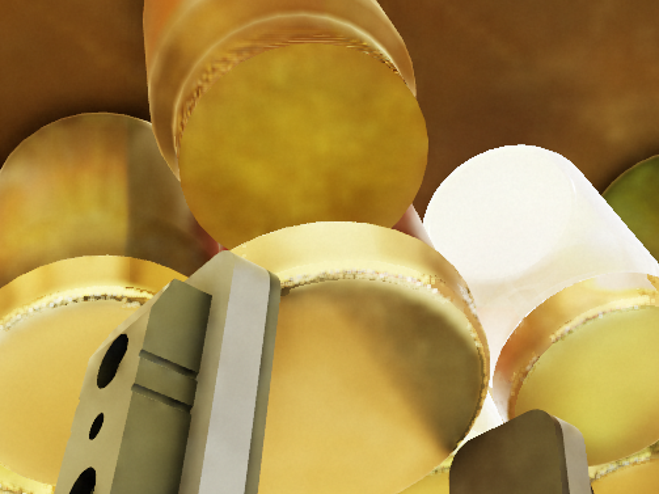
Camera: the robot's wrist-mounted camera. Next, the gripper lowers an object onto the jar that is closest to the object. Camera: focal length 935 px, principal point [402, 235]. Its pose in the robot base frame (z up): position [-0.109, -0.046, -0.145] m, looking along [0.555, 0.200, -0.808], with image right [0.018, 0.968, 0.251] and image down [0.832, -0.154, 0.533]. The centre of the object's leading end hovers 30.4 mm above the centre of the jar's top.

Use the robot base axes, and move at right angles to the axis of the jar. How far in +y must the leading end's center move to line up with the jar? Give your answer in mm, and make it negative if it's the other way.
5
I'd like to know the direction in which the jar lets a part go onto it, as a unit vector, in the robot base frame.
[0.00, 0.00, -1.00]
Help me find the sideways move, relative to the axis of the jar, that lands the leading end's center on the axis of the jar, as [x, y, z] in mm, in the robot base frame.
[-17.5, 4.6, 0.0]
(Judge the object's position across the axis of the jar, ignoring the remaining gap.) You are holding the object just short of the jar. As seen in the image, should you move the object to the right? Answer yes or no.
Yes
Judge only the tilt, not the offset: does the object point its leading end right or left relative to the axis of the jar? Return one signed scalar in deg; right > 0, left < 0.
1
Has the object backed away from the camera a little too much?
Yes
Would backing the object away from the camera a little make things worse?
Yes
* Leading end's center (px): [319, 358]
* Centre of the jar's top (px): [307, 163]
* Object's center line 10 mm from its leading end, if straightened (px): [331, 402]
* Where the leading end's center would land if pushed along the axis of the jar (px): [289, 251]
